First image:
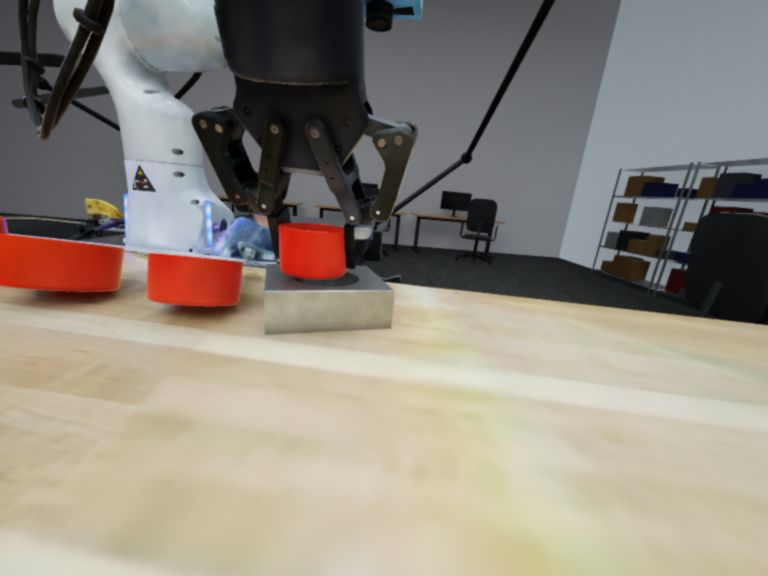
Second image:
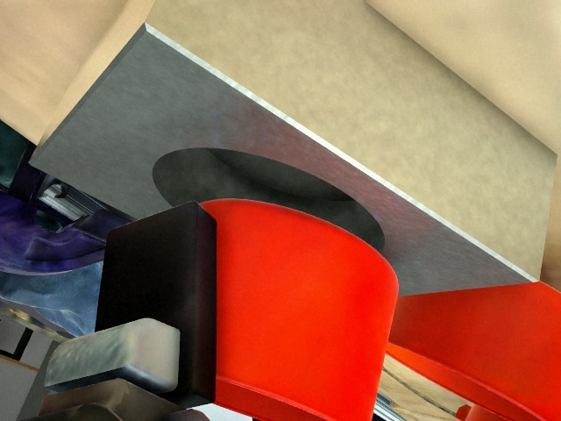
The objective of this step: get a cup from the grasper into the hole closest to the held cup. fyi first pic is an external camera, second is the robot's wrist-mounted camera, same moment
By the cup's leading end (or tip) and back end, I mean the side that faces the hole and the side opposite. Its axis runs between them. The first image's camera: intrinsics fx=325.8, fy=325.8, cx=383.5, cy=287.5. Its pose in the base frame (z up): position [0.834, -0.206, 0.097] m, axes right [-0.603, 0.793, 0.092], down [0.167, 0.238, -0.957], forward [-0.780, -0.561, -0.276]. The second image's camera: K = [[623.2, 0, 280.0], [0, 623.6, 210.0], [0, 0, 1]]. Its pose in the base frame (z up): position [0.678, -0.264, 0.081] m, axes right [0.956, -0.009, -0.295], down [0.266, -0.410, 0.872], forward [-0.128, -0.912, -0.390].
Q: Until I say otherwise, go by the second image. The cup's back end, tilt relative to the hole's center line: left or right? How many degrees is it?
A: 1° left
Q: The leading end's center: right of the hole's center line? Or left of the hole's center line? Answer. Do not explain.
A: Right
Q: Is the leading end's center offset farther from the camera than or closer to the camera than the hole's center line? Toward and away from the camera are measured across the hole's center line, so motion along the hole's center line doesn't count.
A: Farther
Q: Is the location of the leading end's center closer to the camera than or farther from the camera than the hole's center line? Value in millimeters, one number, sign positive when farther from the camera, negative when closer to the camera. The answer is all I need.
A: 6
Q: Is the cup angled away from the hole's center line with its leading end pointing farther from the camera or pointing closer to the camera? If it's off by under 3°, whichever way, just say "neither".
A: neither
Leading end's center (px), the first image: [313, 272]
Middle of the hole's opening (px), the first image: [326, 277]
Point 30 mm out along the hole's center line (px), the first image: [327, 239]
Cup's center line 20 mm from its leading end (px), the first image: [314, 246]
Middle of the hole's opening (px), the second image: [266, 215]
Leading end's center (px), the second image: [290, 249]
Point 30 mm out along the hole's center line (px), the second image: [221, 345]
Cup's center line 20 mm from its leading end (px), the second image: [263, 332]
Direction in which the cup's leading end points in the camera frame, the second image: [0.30, -0.87, 0.39]
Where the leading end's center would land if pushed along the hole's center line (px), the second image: [295, 235]
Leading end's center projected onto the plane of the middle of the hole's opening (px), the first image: [313, 276]
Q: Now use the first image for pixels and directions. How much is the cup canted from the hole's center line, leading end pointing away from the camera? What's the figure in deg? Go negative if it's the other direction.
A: 0
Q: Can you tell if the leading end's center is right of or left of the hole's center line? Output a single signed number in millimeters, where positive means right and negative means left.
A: -10
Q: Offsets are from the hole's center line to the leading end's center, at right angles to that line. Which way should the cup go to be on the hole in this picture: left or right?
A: right
